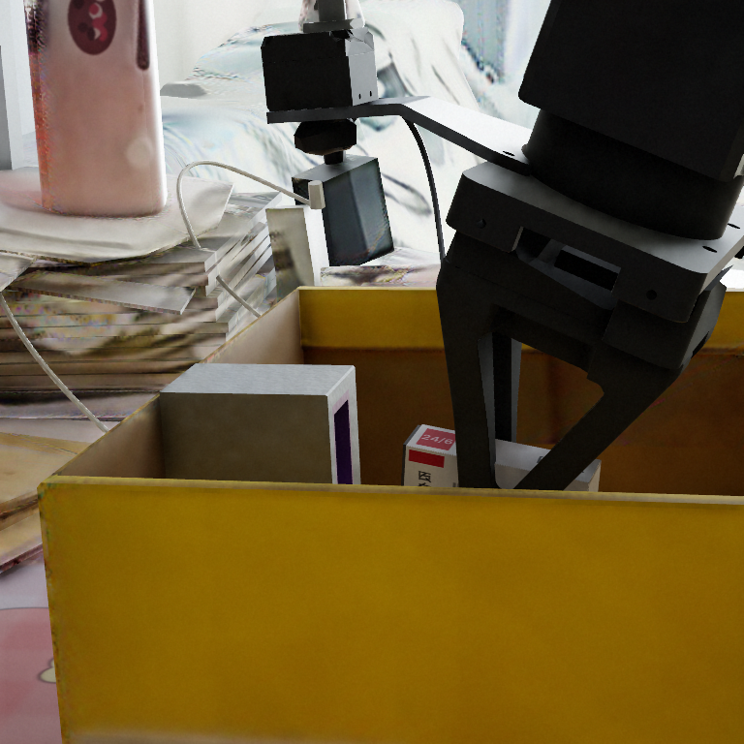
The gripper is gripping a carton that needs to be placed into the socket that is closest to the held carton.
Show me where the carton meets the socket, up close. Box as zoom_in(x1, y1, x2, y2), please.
zoom_in(240, 320, 550, 630)
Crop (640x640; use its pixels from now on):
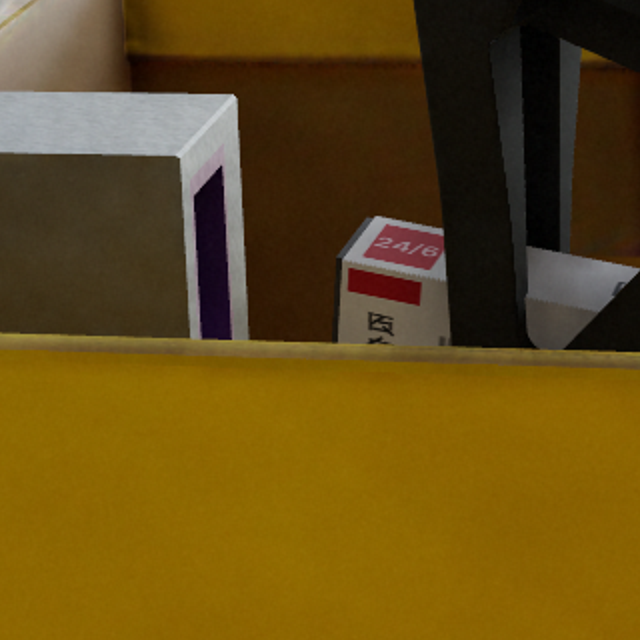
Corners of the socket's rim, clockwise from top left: (222, 163), (233, 367), (204, 406), (193, 196)
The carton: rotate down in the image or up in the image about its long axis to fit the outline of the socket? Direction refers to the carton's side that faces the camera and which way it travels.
Up
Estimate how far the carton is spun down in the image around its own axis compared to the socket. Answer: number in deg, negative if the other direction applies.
+9
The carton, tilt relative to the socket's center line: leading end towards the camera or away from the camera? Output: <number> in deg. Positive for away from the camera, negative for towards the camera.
+3
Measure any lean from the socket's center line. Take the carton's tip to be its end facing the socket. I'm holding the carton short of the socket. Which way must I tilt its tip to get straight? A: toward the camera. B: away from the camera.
A
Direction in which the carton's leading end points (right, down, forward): [-0.94, -0.18, 0.29]
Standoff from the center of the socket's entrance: 0.0206 m
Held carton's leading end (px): (346, 326)
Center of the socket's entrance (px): (213, 283)
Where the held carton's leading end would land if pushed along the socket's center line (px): (203, 322)
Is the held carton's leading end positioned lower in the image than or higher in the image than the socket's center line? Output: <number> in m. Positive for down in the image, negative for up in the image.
+0.0055
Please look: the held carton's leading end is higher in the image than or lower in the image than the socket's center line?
Lower
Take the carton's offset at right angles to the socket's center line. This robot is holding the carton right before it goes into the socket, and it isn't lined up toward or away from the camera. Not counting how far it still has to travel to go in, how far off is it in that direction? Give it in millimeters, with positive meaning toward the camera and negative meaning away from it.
+5.4 mm
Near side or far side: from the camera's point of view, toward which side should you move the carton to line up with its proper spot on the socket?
Far side
